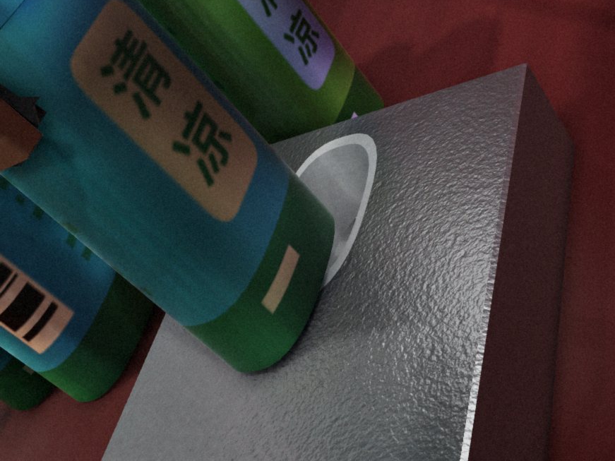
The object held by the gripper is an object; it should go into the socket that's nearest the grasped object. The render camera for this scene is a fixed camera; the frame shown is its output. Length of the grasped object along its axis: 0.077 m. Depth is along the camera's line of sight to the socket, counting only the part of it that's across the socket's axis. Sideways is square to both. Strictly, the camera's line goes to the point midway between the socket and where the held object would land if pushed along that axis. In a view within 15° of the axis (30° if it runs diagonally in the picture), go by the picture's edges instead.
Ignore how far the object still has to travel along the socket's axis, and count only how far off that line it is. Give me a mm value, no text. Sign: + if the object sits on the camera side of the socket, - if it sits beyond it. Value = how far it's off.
12.5
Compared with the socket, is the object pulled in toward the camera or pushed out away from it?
Pulled in
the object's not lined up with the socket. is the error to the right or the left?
to the left
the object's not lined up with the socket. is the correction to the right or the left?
to the right
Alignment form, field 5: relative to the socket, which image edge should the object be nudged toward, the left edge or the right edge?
Right edge
